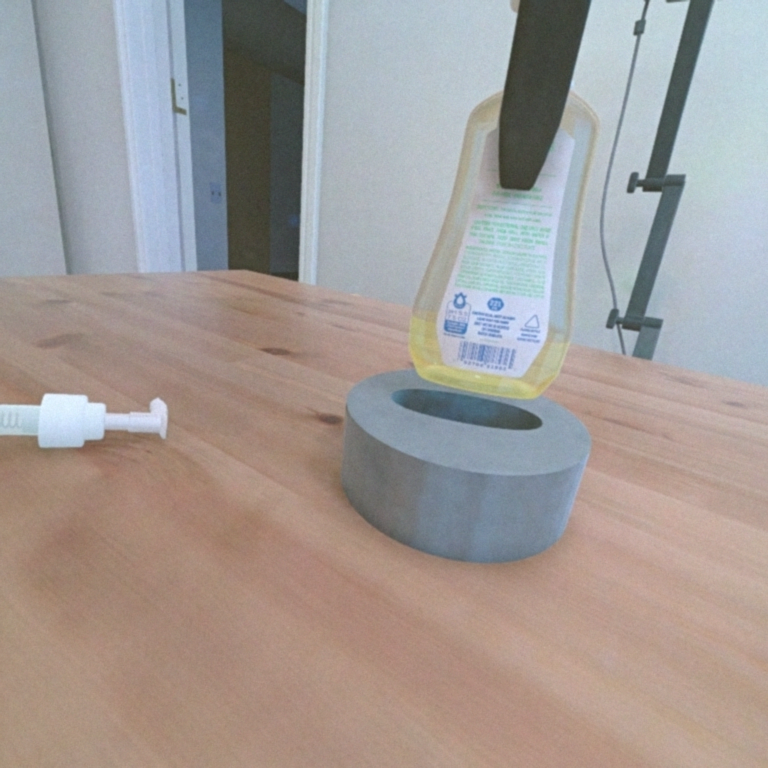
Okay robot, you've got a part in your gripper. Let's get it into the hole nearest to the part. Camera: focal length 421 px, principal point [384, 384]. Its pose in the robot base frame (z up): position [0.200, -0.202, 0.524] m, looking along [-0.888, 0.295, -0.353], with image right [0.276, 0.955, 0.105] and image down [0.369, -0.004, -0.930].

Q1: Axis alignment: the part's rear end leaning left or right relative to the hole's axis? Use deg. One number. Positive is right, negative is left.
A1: 0.9

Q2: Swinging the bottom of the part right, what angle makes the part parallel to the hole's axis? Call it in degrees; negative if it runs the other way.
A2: 0.9

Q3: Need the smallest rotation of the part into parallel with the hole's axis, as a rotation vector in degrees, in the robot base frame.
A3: [1, 0, 0]

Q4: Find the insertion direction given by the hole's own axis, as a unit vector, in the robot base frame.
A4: [0.00, 0.00, -1.00]

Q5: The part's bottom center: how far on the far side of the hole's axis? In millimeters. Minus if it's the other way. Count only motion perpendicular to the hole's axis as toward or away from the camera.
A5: 5.7

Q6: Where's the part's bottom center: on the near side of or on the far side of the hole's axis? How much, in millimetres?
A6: far side, 5.7 mm

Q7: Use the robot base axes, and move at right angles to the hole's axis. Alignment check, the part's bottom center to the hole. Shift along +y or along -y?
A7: -y

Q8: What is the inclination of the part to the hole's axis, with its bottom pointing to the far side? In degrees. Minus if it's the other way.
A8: -0.4
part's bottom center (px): [476, 381]
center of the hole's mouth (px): [464, 407]
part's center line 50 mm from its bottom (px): [497, 282]
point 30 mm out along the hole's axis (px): [475, 352]

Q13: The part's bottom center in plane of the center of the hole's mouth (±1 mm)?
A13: no
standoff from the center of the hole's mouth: 13.6 mm
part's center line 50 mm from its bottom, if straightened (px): [496, 282]
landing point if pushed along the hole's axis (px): [471, 405]
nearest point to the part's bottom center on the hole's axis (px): [469, 383]
